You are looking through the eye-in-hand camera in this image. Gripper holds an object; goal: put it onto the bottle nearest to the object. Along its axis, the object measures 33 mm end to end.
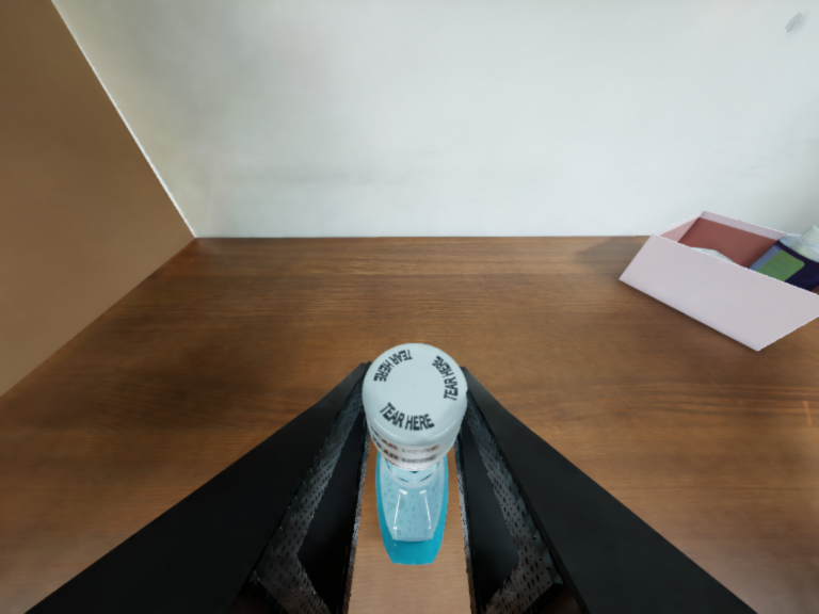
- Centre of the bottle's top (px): (412, 442)
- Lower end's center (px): (413, 422)
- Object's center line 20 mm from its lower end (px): (414, 402)
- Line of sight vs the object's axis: 18°
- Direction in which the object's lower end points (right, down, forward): [0.00, 0.68, 0.73]
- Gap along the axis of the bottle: 20.9 mm
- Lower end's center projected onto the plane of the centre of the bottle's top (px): (412, 441)
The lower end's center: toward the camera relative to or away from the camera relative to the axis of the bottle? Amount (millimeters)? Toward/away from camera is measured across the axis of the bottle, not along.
0.3 mm away
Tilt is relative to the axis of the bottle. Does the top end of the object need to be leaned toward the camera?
No
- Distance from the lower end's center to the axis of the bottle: 0.4 mm
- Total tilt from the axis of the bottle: 3°
